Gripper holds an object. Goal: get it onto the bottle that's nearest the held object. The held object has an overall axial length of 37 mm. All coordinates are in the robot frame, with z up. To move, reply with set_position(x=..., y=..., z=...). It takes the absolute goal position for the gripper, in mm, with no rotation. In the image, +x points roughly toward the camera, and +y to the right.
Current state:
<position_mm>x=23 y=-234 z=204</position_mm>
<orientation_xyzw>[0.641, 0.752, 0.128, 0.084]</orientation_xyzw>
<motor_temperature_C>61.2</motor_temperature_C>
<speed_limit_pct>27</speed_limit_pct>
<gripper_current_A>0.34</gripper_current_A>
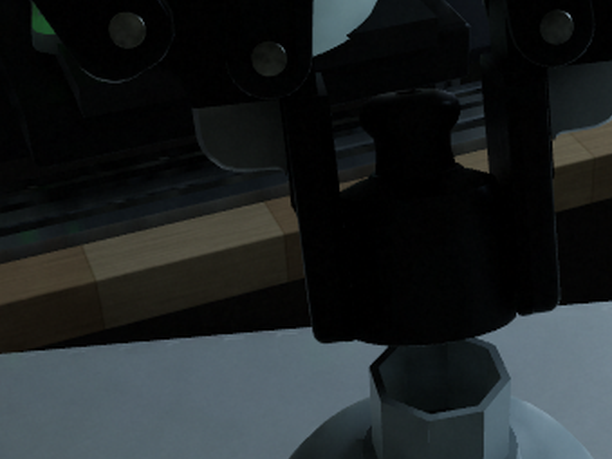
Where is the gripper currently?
x=23 y=-234 z=204
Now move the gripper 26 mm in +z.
set_position(x=23, y=-234, z=230)
